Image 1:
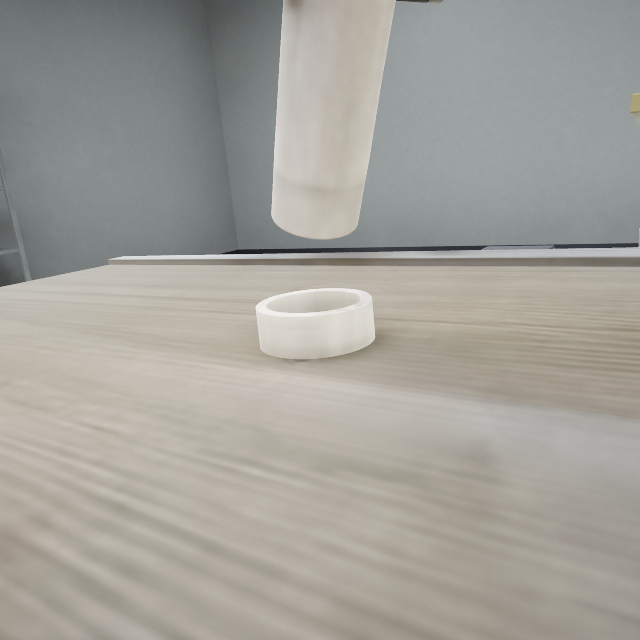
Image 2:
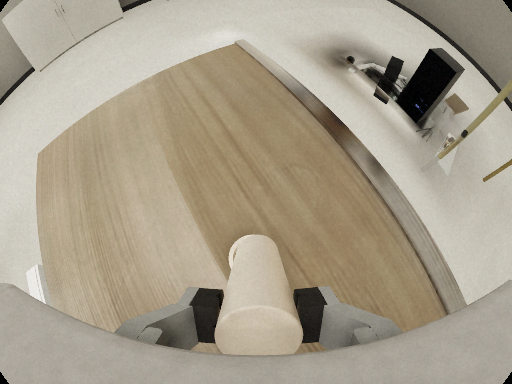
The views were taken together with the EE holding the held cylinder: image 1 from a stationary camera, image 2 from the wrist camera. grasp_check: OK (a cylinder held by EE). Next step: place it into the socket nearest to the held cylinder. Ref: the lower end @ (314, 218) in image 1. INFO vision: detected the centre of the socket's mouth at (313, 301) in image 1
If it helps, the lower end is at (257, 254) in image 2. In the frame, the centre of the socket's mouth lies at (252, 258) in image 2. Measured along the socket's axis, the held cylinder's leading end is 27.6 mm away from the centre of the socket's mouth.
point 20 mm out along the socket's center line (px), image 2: (252, 256)
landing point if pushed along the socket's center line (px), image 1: (322, 299)
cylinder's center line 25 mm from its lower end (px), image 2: (257, 268)
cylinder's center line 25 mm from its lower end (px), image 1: (322, 144)
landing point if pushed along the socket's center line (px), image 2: (257, 257)
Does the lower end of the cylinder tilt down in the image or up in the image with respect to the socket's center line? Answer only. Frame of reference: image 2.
up
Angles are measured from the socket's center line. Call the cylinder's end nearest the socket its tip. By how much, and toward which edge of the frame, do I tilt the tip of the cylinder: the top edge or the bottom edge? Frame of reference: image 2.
25.3° toward the bottom edge
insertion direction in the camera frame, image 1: [0.09, 0.96, 0.25]
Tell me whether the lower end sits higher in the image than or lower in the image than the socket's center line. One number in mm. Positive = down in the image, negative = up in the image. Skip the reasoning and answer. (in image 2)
-0.8
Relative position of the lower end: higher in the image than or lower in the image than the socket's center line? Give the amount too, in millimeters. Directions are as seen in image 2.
0.8 mm higher
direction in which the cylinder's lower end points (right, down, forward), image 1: [-0.11, 0.79, 0.60]
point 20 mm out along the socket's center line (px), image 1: (308, 243)
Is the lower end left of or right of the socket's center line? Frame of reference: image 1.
right
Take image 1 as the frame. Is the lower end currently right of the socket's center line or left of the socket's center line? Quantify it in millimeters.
3.0 mm right
